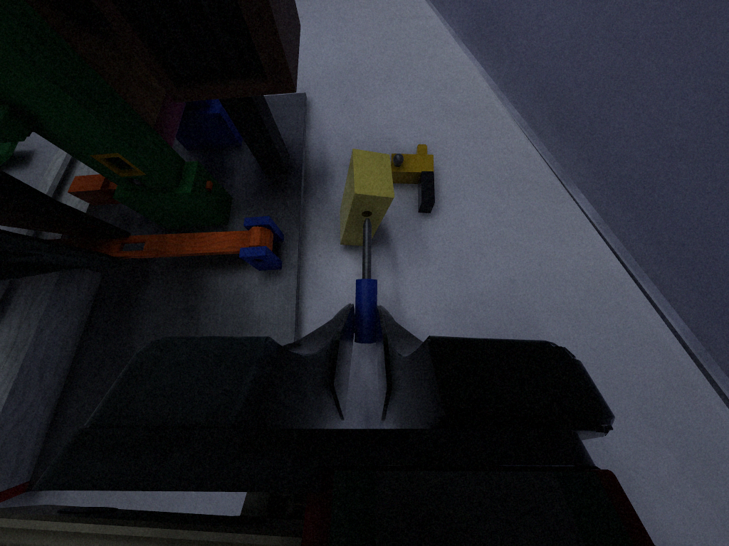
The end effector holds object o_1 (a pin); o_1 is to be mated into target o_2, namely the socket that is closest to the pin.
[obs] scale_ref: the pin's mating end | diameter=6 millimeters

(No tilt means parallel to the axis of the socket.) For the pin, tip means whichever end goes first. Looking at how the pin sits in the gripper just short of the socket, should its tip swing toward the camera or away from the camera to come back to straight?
Its tip should swing 10° away from the camera.
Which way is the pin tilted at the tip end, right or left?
Right
